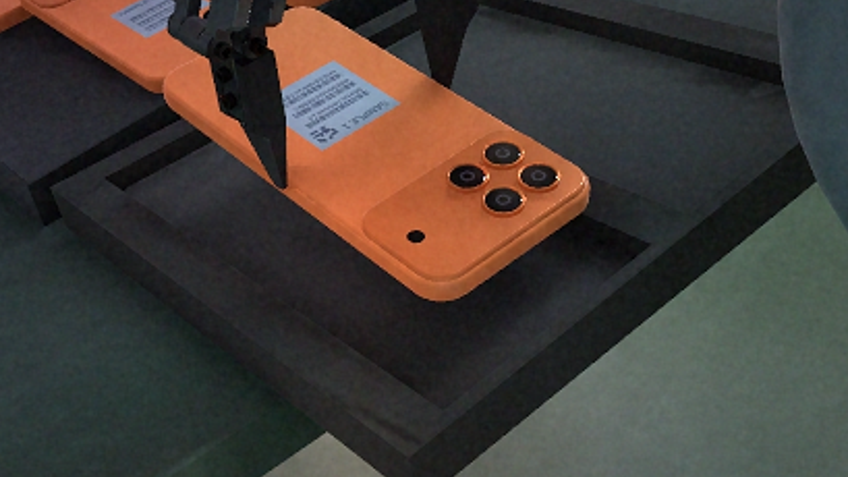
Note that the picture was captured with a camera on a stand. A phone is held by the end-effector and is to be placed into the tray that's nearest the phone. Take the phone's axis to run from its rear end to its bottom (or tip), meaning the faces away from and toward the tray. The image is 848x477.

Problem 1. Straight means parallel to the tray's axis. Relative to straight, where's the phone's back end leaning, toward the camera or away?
It's leaning toward the camera.
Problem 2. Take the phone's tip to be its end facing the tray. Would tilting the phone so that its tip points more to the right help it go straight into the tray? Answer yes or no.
yes
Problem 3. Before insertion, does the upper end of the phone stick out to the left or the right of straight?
right
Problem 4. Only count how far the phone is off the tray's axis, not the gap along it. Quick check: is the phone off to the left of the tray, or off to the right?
It's off to the right.
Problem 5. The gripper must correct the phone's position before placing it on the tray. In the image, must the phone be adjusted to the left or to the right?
To the left
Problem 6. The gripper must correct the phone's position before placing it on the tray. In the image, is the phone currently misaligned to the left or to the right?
To the right
